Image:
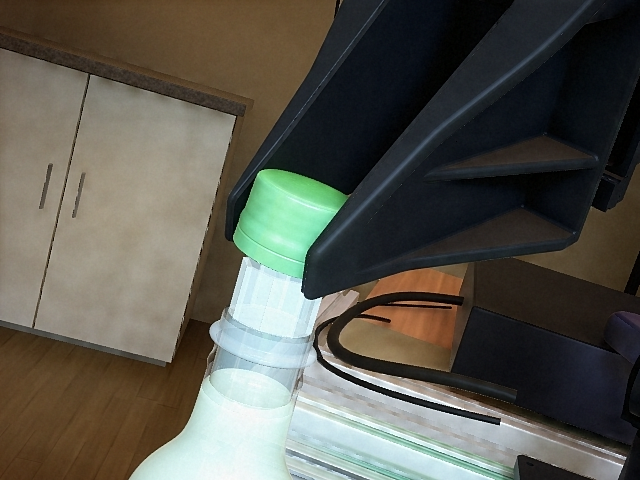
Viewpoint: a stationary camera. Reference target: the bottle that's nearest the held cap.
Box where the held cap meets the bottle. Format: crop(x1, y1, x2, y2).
crop(170, 170, 350, 350)
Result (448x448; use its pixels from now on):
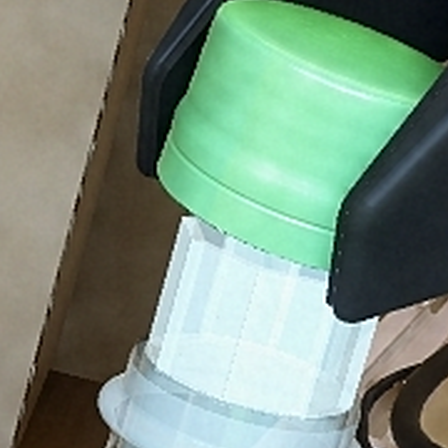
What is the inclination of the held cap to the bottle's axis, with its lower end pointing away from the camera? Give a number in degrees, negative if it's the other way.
6
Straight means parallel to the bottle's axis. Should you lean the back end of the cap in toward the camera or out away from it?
away
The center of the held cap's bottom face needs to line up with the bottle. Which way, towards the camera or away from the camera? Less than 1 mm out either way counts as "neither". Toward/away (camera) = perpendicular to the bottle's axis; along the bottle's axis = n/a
Away
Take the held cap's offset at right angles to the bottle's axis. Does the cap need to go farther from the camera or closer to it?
Farther from the camera, by 3.0 mm.
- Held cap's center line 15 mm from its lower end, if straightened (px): (332, 57)
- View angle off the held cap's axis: 72°
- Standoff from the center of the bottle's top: 4.2 mm
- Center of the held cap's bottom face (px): (288, 212)
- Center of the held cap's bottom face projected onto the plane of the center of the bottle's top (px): (275, 255)
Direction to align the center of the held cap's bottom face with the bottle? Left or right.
Right
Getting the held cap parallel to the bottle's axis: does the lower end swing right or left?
Right
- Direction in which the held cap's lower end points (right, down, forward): [-0.35, 0.89, 0.28]
